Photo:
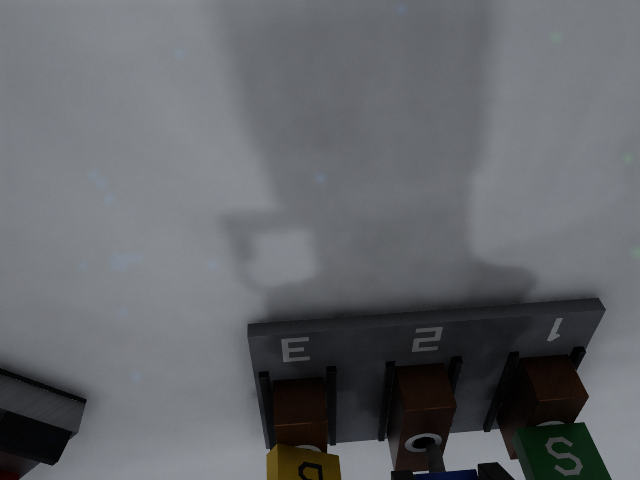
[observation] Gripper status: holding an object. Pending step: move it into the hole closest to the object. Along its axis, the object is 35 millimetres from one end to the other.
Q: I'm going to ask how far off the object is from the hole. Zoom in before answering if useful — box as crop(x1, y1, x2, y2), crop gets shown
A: crop(360, 380, 460, 480)
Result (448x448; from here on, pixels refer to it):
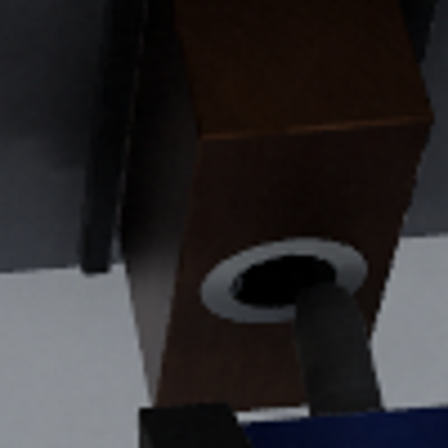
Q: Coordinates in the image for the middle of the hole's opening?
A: (283, 281)
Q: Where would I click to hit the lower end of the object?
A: (321, 291)
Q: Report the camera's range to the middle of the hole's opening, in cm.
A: 22.1 cm
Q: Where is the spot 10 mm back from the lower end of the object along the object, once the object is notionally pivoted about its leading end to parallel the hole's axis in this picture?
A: (350, 409)
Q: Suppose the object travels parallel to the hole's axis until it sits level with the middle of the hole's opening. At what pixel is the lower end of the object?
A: (319, 284)
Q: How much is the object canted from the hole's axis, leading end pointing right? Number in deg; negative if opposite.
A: 2
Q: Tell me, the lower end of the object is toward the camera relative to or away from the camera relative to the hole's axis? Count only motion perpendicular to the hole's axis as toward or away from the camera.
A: Away
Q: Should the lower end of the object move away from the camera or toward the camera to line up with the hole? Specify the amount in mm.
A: Toward, 1.8 mm
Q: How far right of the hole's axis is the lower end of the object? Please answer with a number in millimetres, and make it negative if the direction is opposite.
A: 2.8
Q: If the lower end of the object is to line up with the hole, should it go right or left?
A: Left
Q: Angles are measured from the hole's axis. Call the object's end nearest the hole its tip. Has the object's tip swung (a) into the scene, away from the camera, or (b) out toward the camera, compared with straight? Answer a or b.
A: b
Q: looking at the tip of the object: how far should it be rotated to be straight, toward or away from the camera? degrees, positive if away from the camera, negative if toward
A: +8°
